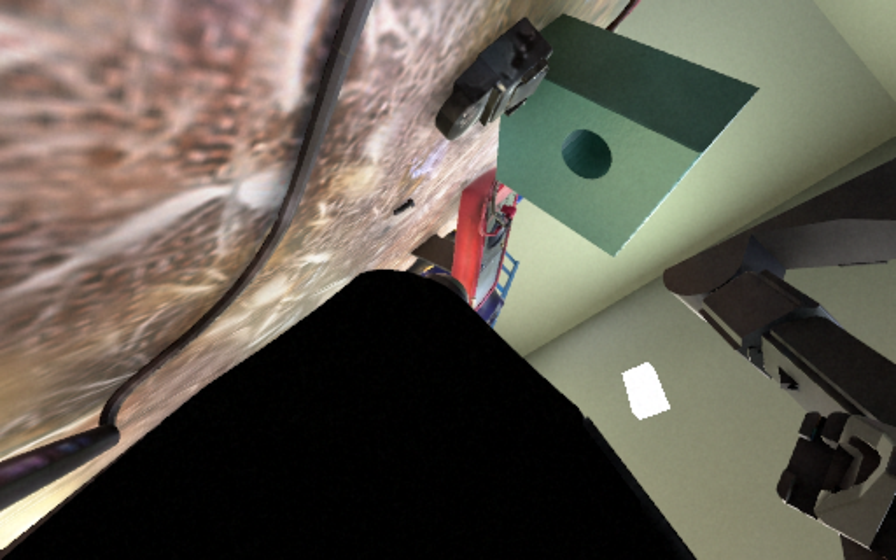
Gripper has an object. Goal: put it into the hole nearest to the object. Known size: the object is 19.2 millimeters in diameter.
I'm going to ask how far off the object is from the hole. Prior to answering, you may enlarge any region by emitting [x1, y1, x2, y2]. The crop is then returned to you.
[380, 90, 640, 350]
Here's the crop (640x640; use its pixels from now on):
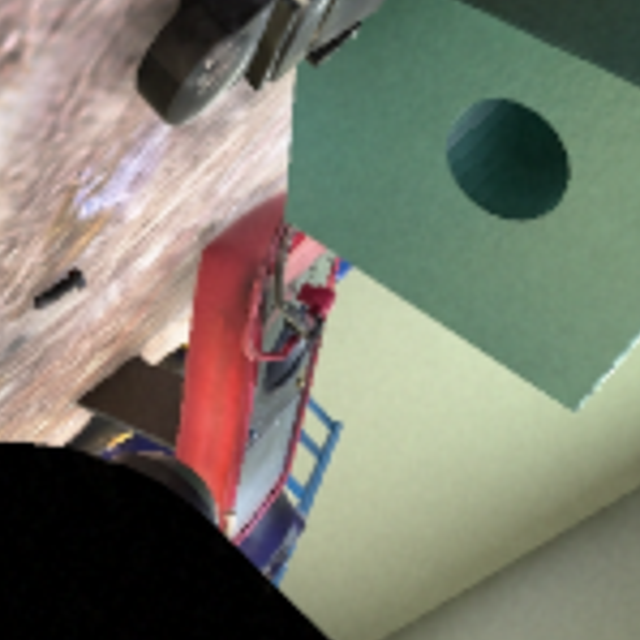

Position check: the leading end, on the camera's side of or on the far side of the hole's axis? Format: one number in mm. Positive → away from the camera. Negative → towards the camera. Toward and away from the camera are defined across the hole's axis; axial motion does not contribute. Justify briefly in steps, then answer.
Leading end at [178, 488], hole at [504, 162]
Gap along the axis ≈ 71.1 mm
Pushed straight in, it lands at [478, 195]
Its miss has a component of 41.5 px away from the camera
Scale that way ≈ 4.93 px/mm
Offset = 41.5 / 4.93 = 8.4 mm
Final answer: +8.4

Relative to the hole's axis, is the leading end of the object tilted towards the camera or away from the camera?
away
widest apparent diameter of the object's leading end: 110 px
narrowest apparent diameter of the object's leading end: 53 px
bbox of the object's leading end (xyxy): [135, 445, 224, 529]
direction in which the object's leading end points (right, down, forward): [0.59, -0.64, 0.49]
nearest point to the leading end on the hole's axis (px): [184, 473]
